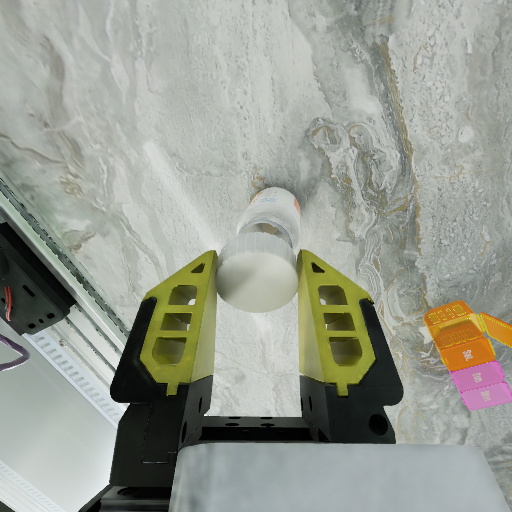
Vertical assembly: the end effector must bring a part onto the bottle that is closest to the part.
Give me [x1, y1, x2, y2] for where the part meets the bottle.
[220, 190, 350, 320]
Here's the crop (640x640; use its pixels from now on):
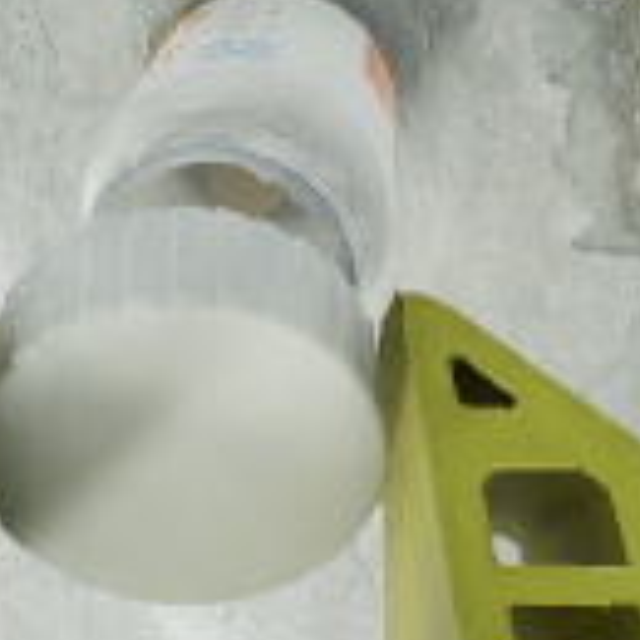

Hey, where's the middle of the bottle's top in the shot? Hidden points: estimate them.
[214, 281]

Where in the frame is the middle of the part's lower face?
[182, 371]

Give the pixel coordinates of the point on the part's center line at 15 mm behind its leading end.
[182, 467]

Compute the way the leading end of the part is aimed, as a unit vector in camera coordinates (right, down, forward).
[0.01, -0.60, 0.80]

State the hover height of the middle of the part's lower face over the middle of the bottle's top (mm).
28.7 mm

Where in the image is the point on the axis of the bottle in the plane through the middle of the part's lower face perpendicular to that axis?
[179, 387]

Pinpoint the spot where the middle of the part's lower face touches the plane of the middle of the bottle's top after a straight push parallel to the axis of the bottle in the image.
[216, 267]

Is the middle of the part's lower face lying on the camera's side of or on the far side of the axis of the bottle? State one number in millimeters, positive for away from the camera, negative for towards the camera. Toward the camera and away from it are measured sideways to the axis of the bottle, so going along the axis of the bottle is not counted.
-1.9

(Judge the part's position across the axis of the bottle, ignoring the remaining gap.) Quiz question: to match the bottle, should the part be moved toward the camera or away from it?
Away from it

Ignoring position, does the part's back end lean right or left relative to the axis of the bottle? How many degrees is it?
Right, 11 degrees

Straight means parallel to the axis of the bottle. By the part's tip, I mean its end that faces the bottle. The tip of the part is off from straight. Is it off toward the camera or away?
toward

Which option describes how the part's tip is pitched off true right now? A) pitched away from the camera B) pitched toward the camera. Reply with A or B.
B
